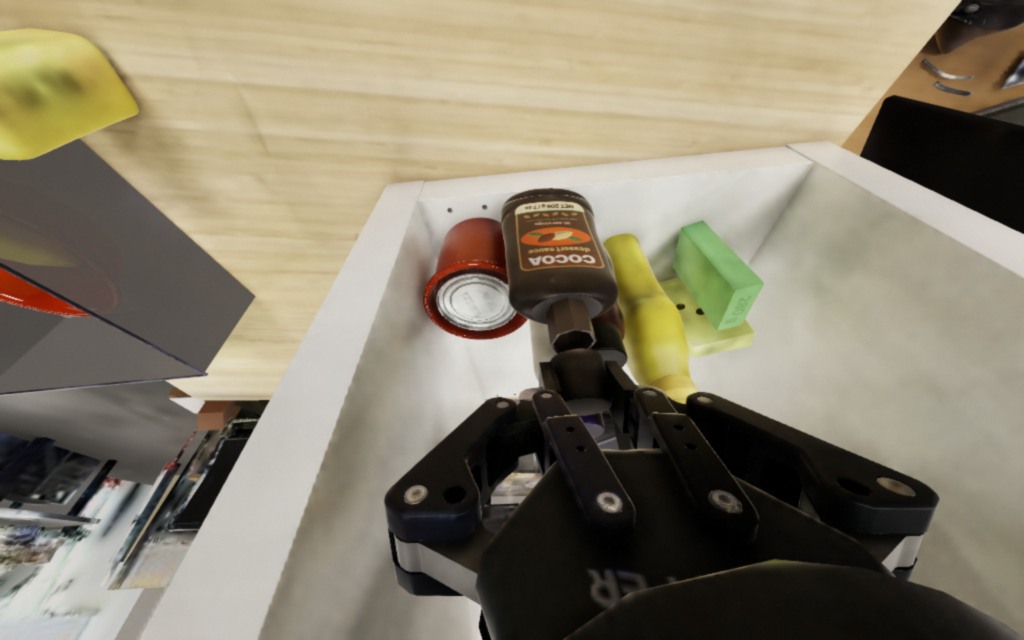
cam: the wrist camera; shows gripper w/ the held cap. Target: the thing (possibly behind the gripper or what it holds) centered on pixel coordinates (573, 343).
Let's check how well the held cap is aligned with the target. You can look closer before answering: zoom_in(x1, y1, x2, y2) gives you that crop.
zoom_in(530, 310, 640, 420)
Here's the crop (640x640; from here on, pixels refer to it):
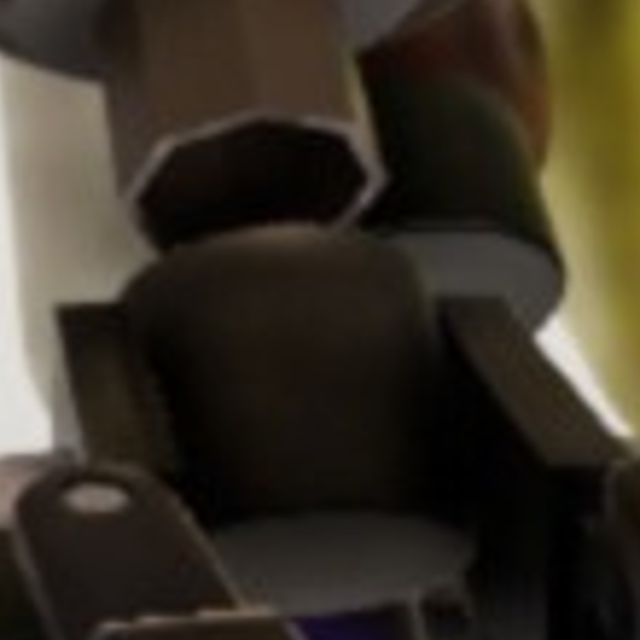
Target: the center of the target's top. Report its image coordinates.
(251, 192)
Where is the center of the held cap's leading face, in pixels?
(267, 300)
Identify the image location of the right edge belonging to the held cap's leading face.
(430, 279)
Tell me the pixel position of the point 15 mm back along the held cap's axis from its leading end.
(289, 446)
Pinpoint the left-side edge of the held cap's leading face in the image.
(111, 319)
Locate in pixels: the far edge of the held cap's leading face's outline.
(282, 365)
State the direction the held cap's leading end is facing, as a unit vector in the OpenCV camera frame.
[-0.01, -0.82, 0.58]
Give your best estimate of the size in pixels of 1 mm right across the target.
10.7
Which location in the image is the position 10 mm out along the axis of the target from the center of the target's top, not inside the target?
(270, 280)
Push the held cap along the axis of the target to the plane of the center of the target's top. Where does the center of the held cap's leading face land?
(257, 248)
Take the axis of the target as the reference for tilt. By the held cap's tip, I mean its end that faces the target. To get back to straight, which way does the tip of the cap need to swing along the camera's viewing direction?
Away from the camera
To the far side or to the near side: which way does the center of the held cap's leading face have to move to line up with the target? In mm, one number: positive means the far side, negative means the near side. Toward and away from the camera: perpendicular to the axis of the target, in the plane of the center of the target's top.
-10
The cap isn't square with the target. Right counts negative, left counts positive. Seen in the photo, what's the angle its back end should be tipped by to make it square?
-3.0°
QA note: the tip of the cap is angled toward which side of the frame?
Right
